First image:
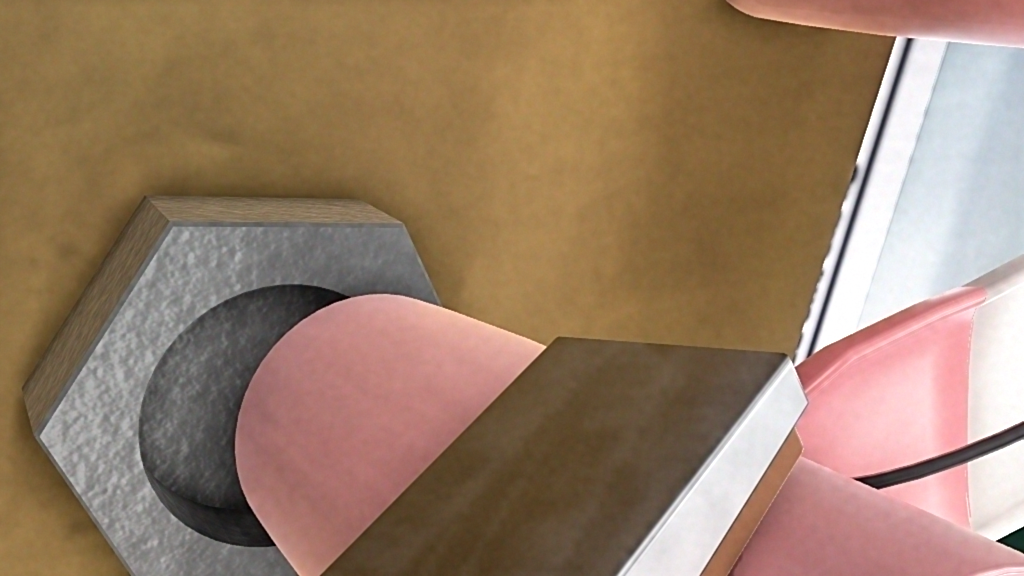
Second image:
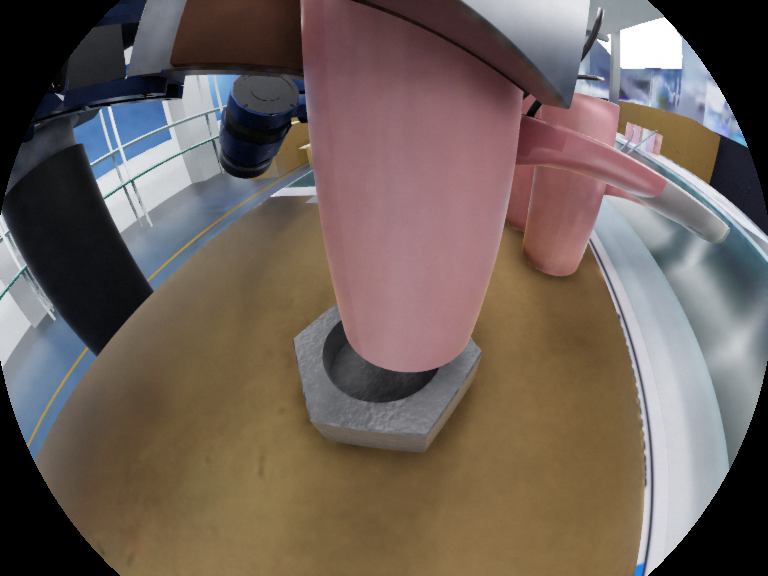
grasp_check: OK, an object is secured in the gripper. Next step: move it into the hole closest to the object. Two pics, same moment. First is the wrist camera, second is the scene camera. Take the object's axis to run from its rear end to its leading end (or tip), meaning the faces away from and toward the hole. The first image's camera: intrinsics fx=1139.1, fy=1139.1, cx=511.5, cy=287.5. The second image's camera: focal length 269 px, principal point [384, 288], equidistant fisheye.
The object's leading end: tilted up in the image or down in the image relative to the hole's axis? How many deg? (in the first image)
down, 3°
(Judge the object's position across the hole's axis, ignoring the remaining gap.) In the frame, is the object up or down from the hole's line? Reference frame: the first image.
It's up from the line in the frame.
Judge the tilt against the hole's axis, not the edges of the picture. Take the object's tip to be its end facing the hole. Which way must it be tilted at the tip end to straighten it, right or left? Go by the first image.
right
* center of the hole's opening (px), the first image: [282, 418]
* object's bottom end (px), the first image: [367, 426]
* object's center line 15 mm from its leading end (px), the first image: [417, 463]
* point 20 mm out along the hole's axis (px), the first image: [329, 476]
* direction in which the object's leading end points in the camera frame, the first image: [-0.51, -0.19, 0.84]
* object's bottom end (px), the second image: [408, 321]
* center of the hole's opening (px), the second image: [381, 347]
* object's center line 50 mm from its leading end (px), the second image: [413, 128]
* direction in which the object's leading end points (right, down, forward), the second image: [0.02, 0.78, 0.62]
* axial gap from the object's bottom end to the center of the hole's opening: 10.4 mm
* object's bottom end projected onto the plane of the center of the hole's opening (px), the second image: [408, 343]
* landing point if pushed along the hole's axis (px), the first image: [341, 400]
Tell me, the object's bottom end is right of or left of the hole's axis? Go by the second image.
right
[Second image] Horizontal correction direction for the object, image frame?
left
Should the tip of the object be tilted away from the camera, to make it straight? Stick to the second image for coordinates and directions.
Yes
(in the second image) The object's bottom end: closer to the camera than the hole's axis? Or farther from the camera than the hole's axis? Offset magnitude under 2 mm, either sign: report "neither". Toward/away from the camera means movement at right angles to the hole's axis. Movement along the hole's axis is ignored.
neither
